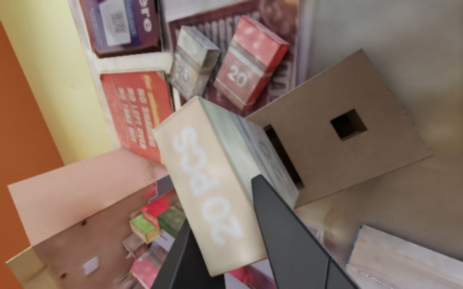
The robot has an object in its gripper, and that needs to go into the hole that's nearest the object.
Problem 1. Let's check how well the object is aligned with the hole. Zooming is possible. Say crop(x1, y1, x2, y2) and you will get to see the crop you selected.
crop(210, 100, 370, 260)
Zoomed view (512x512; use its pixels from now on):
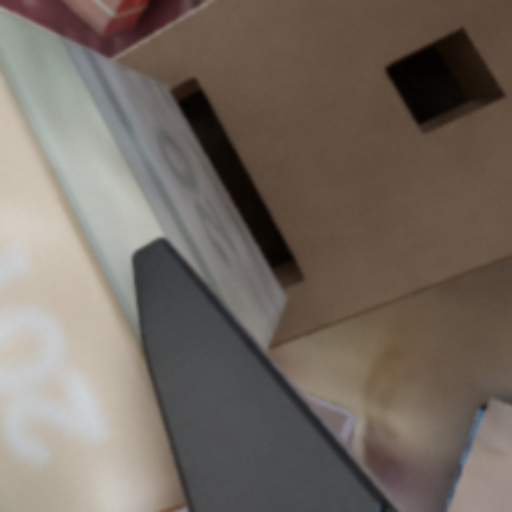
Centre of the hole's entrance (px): [204, 196]
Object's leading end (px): [179, 211]
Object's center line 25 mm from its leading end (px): [148, 219]
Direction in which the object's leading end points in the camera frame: [0.40, 0.04, 0.91]
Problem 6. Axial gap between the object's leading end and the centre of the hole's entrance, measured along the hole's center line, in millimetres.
Hard to tell from nearly end-on: about 10 to 27 mm. A side view would settle it.
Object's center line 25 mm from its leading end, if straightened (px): [156, 228]
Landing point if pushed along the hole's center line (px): [190, 204]
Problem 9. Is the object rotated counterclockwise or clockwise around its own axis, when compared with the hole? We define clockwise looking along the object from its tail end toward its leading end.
Counterclockwise
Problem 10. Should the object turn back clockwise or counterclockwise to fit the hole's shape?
clockwise
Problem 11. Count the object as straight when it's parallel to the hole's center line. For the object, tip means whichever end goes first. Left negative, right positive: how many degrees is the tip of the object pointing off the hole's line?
3.4°
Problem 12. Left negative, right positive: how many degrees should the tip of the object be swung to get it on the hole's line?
-3.4°
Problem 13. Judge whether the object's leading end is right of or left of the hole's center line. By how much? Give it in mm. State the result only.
3.4 mm left
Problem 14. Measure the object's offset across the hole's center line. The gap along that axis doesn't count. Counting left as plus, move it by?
-3.4 mm
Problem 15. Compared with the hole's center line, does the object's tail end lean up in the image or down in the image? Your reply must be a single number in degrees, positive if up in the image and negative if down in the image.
3.7
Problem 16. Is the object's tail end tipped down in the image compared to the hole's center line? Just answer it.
No
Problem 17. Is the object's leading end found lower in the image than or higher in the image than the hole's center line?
Lower
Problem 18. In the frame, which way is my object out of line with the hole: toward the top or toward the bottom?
bottom
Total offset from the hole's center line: 3.9 mm
